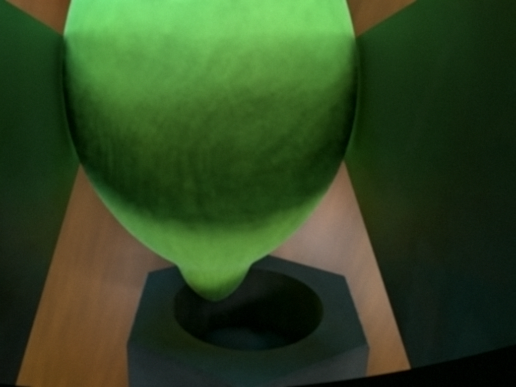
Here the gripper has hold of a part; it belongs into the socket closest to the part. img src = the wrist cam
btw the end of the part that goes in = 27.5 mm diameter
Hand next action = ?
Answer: Tilt the part's rear end 3° to the near side, pivoting on its leading end. Move the part 6.3 mm right and 0.7 mm to the far side. Then slide it straight in.

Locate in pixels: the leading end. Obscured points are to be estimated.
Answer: (214, 298)

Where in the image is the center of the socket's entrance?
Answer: (248, 304)

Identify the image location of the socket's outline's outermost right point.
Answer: (323, 305)

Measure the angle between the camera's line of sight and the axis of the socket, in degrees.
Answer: 58°

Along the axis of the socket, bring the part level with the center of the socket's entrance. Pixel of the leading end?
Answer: (214, 305)

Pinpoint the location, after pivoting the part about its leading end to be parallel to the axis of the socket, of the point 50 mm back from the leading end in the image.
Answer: (218, 19)
